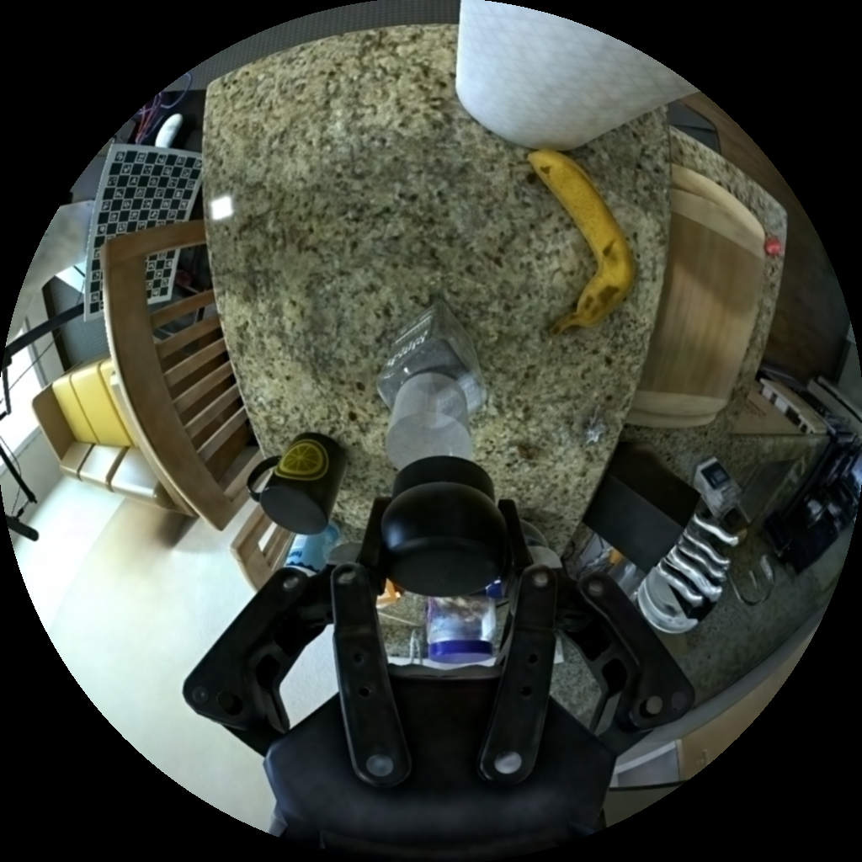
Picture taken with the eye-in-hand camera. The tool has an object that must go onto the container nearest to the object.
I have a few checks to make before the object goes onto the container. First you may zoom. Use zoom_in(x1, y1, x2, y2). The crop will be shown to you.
zoom_in(330, 330, 610, 610)
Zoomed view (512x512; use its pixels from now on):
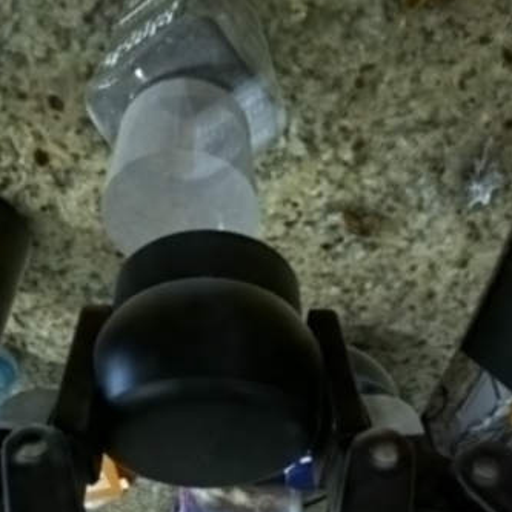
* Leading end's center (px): (206, 300)
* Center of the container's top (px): (180, 217)
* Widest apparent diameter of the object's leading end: 186 px
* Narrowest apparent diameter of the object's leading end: 127 px
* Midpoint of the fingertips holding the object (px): (206, 329)
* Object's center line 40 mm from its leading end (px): (204, 438)
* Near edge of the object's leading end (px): (210, 228)
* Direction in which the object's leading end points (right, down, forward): [0.04, -0.57, 0.82]
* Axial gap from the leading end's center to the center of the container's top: 15 mm
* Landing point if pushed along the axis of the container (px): (206, 258)
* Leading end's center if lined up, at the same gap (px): (177, 258)
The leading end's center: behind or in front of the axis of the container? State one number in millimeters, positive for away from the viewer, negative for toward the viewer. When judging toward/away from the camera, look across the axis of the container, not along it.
14
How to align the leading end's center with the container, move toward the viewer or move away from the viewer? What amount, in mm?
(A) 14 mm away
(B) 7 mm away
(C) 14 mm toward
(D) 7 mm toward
C
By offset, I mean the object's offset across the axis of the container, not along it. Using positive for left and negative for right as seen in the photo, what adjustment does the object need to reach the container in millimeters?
+7 mm
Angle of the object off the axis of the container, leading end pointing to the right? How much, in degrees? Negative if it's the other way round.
0
